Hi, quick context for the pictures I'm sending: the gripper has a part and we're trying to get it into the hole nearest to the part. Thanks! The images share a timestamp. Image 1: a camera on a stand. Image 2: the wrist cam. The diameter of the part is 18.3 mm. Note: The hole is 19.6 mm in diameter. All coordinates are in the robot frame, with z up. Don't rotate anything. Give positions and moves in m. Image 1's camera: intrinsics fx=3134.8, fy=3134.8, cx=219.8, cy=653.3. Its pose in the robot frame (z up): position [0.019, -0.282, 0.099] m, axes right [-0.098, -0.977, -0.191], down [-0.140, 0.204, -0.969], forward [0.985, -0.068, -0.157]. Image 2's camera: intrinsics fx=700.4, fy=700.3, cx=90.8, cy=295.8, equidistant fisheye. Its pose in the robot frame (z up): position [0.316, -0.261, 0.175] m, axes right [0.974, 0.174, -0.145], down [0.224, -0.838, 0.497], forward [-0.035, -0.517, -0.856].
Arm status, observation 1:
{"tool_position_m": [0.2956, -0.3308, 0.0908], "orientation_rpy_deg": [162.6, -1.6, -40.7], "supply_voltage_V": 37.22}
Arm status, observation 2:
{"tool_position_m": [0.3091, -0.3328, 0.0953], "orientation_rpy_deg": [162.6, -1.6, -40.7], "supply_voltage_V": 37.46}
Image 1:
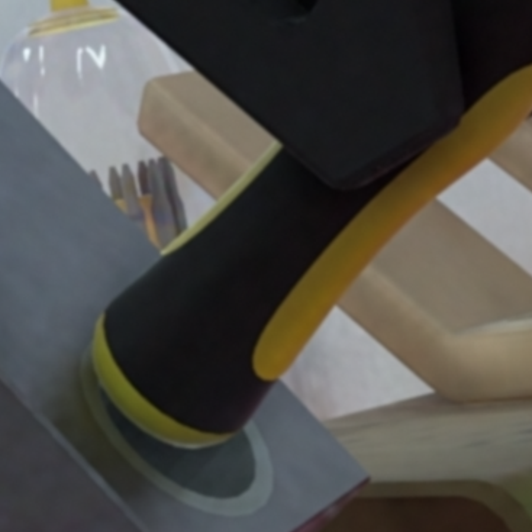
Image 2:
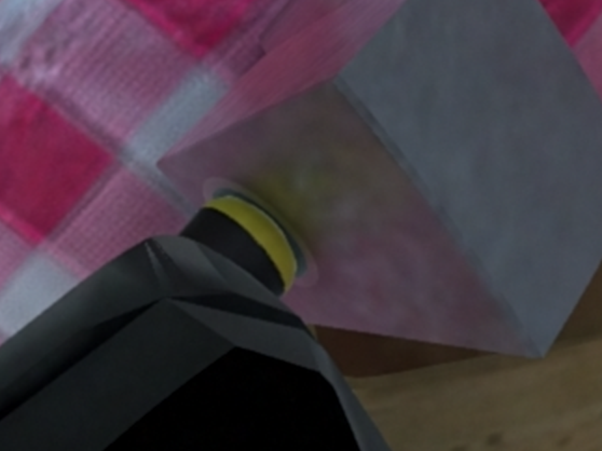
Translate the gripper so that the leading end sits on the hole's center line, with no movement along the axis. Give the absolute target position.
[0.3089, -0.3353, 0.0921]

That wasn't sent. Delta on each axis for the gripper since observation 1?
[0.0135, -0.0020, 0.0045]
